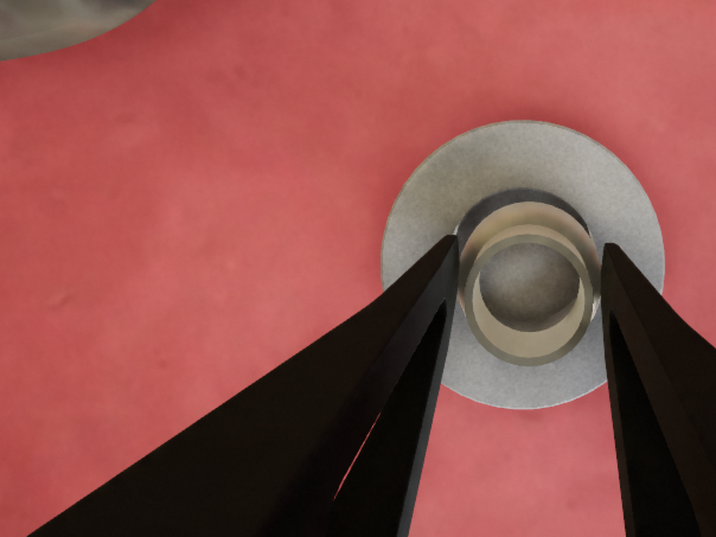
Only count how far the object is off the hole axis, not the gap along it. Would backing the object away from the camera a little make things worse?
Yes
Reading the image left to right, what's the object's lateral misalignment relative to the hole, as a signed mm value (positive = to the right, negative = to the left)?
+2.2 mm
